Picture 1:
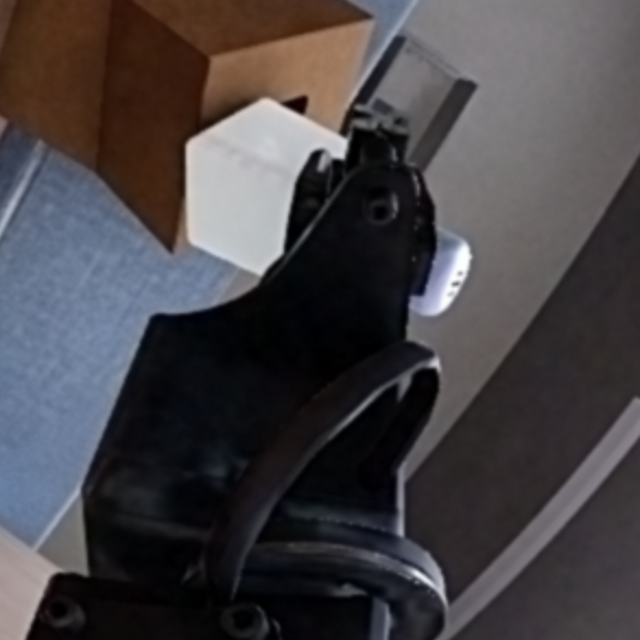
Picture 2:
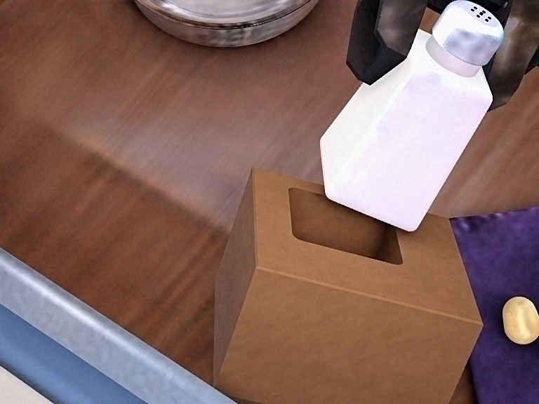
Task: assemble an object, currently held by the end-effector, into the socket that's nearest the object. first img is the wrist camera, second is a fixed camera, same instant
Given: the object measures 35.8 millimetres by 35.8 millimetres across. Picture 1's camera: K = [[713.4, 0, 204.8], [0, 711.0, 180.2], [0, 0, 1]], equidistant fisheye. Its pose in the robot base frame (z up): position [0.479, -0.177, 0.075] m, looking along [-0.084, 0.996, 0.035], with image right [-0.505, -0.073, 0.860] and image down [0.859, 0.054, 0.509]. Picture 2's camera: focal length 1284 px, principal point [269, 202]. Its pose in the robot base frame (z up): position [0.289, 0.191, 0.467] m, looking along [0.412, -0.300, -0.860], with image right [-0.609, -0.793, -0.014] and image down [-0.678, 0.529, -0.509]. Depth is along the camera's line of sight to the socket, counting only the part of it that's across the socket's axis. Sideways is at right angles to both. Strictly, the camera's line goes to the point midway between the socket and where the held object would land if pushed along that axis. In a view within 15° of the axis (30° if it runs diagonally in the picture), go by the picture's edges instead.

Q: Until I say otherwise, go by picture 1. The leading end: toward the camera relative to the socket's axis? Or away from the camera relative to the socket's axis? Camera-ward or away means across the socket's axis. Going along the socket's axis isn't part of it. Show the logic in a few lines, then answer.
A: Picture 1: leading end at [224, 167], socket at [255, 156]
Picture 2: leading end at [364, 188], socket at [344, 225]
Let g be the gap along the axis, d the offset away from picture 1's camera, and s the offset downward in picture 1
s ≈ 8.7 mm
In picture 1 it looks -4.6 mm out along the axis: 0.85 g + 0.52 d - 0.01 s = -4.6
In picture 2 it looks 14.4 mm out along the axis: 0.91 g - 0.37 d + 0.22 s = 14.4
Solving: g = 6.1 mm, d = -18.7 mm
Answer: toward

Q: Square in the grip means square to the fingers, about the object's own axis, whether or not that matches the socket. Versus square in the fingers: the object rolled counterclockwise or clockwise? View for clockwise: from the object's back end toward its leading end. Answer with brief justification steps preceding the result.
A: Across its leading end, its midline runs from [223, 215] to [225, 115]
Square in the fingers, that would run from [219, 217] to [230, 113]
So it's rolled about 7° counterclockwise
Answer: counterclockwise

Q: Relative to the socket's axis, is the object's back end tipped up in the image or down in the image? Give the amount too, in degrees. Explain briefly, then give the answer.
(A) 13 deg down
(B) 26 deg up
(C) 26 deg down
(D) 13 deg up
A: Leading end at [224, 167]
50 mm back along its center line: [370, 240]
If it were straight, that would be at [346, 276]
The difference has a component of 43.3 px up in the image
At about 3.89 px/mm, that's 43.3 / 3.89 = 11.1 mm
Its back end leans asin(11.1 / 50) = 13° that way, so its leading end points down in the image
Answer: D

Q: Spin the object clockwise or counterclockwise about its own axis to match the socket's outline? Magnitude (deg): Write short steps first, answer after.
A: Across its leading end, its midline runs from [223, 215] to [225, 115]
Matched to the socket, that would run from [221, 216] to [227, 113]
So it's rolled about 4° counterclockwise
Answer: clockwise, 4 deg
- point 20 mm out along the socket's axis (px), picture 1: [298, 192]
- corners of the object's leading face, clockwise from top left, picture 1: [181, 139], [264, 94], [259, 190], [183, 241]
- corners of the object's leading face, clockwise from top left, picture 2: [317, 142], [402, 177], [413, 236], [323, 200]
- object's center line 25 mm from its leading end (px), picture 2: [400, 134]
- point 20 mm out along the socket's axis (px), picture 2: [363, 173]
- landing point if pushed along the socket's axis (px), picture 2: [358, 203]
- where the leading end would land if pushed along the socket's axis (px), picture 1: [211, 155]

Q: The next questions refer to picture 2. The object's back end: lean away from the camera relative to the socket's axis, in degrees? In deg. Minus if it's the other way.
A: -6

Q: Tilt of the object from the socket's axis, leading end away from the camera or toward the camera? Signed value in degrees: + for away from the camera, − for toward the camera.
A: 6
